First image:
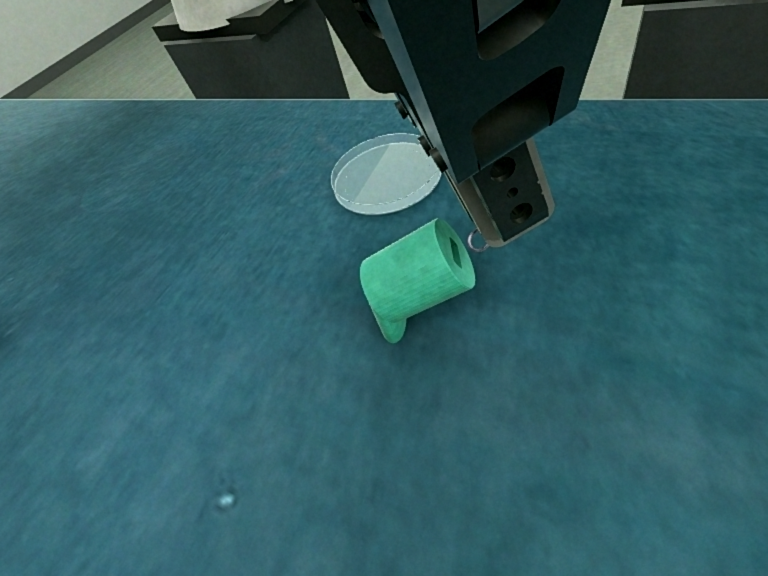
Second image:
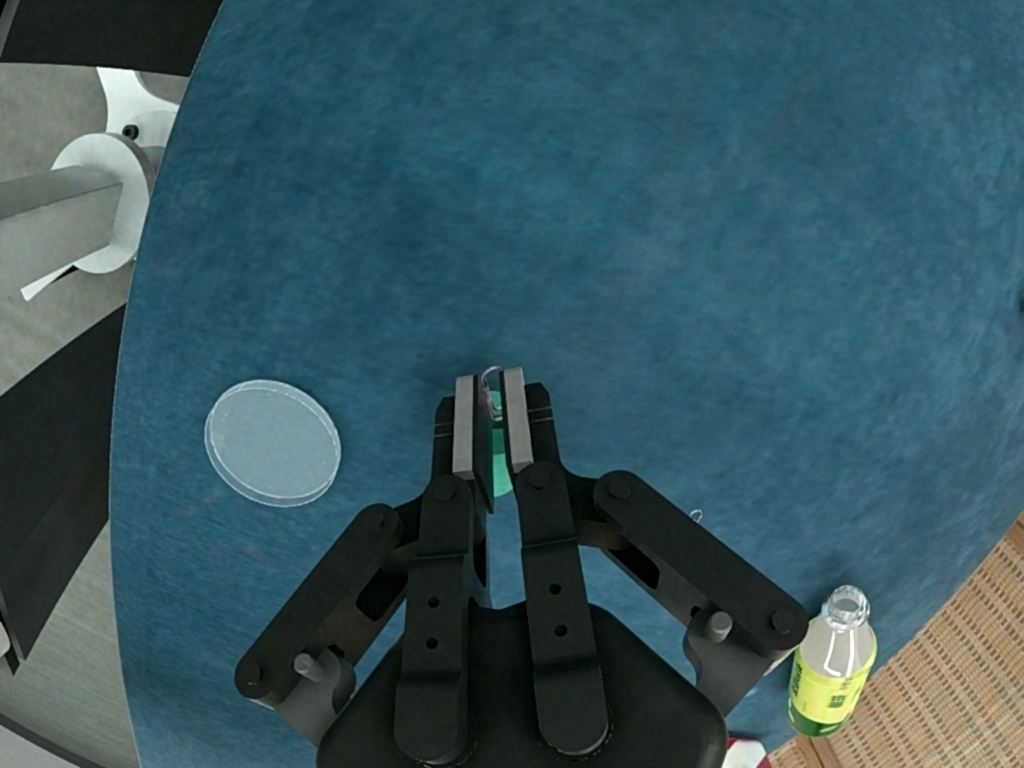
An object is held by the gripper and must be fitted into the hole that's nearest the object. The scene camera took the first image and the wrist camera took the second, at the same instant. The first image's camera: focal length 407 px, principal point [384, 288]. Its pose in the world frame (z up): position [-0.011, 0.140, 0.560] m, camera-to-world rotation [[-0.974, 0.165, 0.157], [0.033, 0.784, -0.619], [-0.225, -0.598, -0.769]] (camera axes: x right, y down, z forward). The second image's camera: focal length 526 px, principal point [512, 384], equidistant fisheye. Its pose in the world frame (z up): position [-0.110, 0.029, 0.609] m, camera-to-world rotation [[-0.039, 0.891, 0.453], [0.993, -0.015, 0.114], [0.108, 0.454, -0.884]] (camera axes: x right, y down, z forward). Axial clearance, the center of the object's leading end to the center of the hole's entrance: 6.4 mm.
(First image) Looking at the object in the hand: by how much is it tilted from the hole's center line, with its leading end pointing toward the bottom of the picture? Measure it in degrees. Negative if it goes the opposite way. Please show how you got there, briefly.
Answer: Leading end at [469, 247]
10 mm back along its center line: [494, 228]
If it were straight, that would be at [497, 233]
The difference has a component of 6.3 px toward the top of the picture
At about 3.09 px/mm, that's 6.3 / 3.09 = 2.0 mm
Its back end leans asin(2.0 / 10) = 12° that way, so its leading end points toward the bottom of the picture
So: 12
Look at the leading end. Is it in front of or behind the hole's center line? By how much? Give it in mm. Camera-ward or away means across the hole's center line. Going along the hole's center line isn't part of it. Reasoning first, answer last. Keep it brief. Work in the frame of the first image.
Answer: The first image: leading end at [469, 247], hole at [455, 252]
The second image: leading end at [504, 418], hole at [491, 421]
Let g be the gap along the axis, d the offset away from the first image's camera, and s the offset downward in the first image
s ≈ 0.7 mm
In the first image it looks 4.8 mm out along the axis: 0.96 g + 0.29 d = 4.8
In the second image it looks 4.1 mm across the axis (right is positive): -0.79 d + 0.62 s = 4.1
Solving: g = 6.4 mm, d = -4.6 mm
So: In front, 4.6 mm
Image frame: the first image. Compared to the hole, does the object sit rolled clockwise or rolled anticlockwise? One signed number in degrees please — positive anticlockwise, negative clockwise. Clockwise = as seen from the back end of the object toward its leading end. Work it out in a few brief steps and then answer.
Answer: Across its leading end, its midline runs from [464, 241] to [474, 254]
Matched to the hole, that would run from [466, 242] to [472, 253]
So it's rolled about 23° anticlockwise
So: 23
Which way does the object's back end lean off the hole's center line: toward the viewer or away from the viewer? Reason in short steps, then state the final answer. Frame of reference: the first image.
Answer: If it were straight, the object would be seen about 75° from end-on
It's seen about 82° from end-on
Its back end leans 82 - 75 = 7° away from the viewer, so its leading end points toward the viewer
So: Away
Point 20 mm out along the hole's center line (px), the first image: [508, 225]
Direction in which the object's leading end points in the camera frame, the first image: [-0.72, 0.60, 0.35]
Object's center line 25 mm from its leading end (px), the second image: [490, 376]
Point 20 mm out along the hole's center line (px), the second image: [494, 387]
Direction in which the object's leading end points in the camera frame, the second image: [0.15, 0.55, 0.82]
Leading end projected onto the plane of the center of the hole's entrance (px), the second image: [502, 428]
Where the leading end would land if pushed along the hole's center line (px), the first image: [453, 256]
